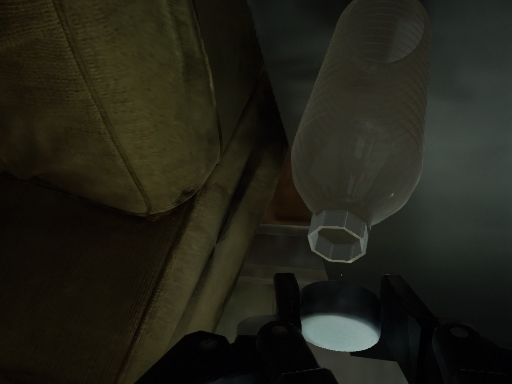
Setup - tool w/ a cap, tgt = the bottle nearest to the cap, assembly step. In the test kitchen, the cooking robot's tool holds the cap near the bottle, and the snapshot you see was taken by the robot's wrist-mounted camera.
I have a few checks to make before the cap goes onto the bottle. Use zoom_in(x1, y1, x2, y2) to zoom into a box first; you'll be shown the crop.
zoom_in(260, 204, 440, 384)
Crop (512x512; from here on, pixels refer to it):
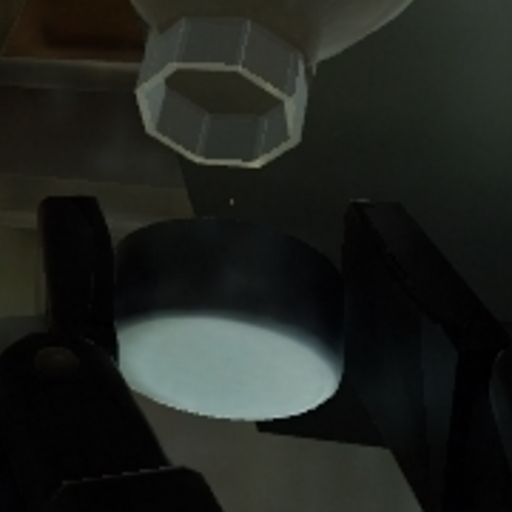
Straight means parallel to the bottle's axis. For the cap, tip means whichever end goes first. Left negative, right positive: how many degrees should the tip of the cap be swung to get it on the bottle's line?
3.6°
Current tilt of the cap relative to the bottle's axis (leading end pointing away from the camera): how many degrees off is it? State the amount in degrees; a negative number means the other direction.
-3.0
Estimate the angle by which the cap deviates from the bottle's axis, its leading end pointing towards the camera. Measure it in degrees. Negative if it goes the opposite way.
3.0
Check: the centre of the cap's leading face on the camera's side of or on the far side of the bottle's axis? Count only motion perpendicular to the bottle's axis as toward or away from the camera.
camera's side
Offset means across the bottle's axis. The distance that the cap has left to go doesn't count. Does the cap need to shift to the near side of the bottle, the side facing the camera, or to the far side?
far
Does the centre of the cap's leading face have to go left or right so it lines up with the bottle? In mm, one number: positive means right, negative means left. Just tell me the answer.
-5.2
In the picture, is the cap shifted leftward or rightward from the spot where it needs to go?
It's shifted rightward.
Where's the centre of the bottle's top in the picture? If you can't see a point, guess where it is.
x=216, y=116
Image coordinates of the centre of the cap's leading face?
x=225, y=277
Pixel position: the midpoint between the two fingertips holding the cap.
x=218, y=267
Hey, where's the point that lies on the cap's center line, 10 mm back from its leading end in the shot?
x=217, y=349
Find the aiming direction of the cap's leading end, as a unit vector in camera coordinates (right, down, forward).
[0.21, -0.74, 0.64]
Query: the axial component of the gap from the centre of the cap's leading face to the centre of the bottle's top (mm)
27.6 mm
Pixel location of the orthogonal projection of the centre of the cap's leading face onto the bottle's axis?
x=183, y=278
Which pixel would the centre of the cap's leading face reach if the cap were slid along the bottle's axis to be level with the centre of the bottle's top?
x=254, y=113
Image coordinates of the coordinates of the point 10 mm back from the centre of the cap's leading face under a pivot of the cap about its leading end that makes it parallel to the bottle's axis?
x=212, y=346
